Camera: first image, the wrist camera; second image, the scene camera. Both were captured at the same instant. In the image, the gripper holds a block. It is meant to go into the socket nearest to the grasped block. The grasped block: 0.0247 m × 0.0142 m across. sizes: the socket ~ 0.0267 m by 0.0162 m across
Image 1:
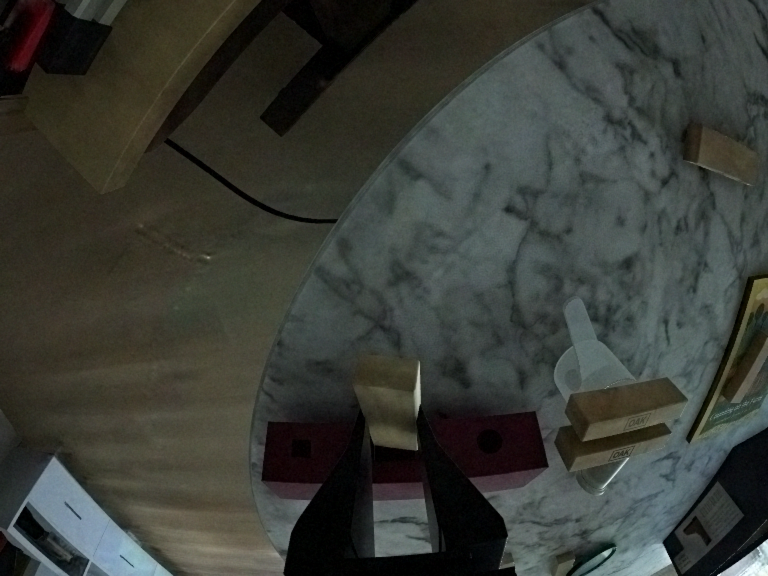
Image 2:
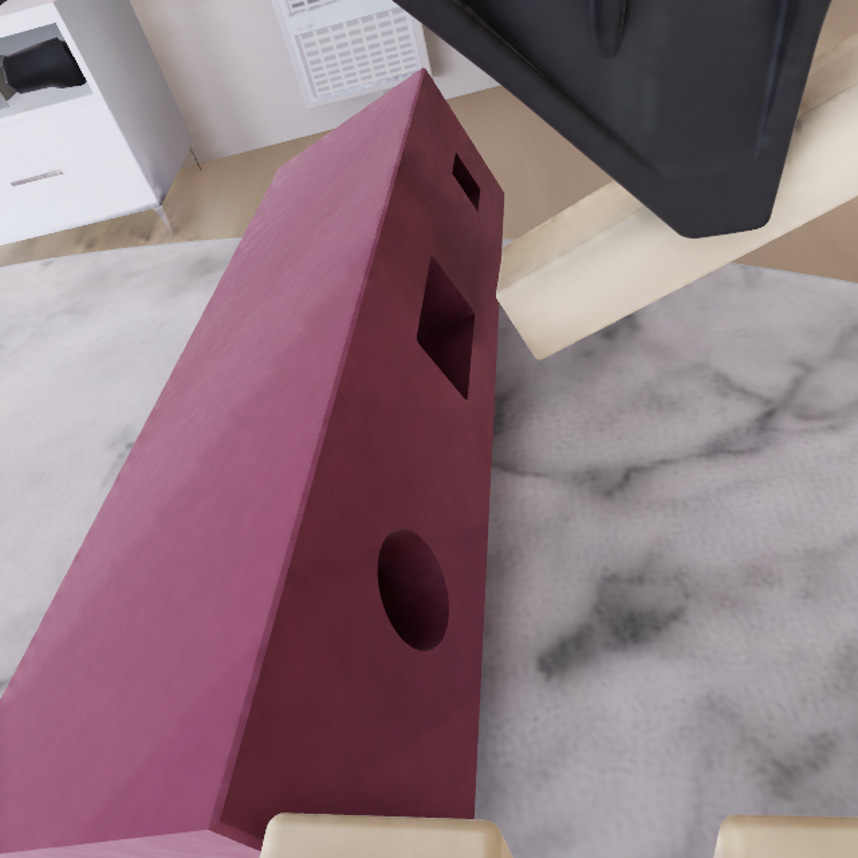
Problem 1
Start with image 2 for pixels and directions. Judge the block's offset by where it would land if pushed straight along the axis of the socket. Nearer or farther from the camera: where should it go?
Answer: nearer
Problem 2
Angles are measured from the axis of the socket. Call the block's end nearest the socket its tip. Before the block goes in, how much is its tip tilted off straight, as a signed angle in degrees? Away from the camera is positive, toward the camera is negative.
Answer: -4°
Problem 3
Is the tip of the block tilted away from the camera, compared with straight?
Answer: No
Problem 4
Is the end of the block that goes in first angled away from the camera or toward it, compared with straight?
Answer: toward
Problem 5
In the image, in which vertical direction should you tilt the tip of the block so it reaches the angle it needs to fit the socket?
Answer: Up
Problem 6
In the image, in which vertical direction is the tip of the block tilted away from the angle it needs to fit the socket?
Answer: Down
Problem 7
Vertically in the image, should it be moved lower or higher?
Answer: Higher
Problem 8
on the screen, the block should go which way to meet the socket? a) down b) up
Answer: b
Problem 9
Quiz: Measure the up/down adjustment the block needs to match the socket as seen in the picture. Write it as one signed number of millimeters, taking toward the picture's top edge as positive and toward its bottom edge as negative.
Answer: +1.6 mm
